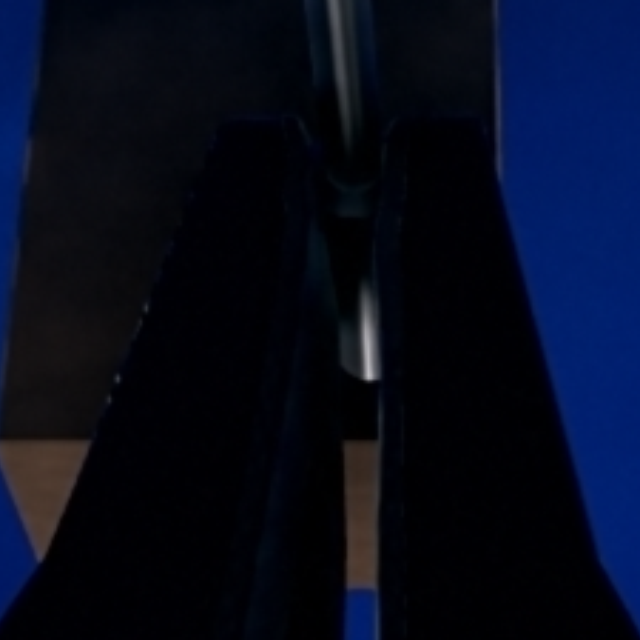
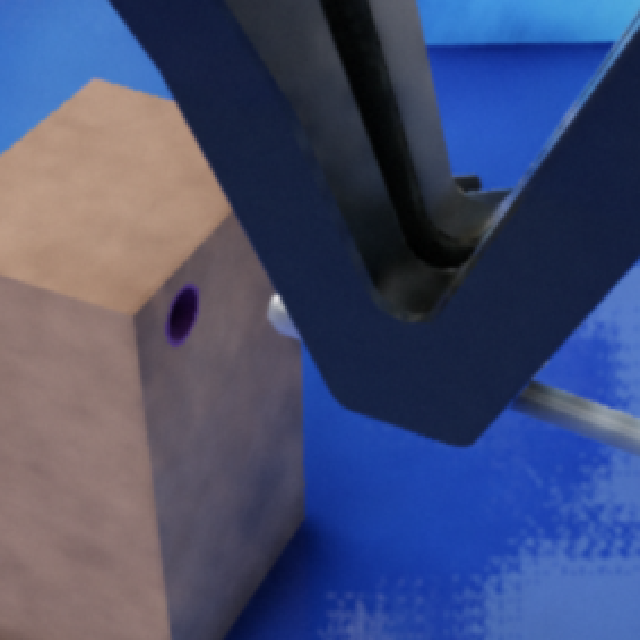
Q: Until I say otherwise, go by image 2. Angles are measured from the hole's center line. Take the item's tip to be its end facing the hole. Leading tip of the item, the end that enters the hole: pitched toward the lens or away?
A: Toward the lens
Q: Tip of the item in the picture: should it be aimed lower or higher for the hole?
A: lower
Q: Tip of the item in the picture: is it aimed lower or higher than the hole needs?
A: higher
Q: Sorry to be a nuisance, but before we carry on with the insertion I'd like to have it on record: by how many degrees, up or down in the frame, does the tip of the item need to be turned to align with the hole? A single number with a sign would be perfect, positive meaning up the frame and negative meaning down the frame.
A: -2.8°
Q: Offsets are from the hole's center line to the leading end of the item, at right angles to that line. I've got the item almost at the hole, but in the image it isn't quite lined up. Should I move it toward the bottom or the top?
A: bottom
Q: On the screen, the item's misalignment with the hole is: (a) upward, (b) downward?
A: (a) upward
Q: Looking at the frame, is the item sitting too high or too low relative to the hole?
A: Too high
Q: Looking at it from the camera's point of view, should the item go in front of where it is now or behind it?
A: behind
